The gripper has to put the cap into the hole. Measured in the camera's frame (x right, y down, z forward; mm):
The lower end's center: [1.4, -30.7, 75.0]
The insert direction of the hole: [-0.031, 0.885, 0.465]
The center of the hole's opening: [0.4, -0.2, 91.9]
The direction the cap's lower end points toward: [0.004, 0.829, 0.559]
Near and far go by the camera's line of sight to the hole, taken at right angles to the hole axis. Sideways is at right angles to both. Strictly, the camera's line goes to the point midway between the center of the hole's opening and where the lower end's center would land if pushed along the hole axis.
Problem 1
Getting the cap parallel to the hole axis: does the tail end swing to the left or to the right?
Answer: right
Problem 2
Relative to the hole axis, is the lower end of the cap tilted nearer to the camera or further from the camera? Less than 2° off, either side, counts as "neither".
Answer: further
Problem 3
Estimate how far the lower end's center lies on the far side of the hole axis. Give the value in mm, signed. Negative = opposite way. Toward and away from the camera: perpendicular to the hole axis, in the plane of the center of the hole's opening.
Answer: -0.8
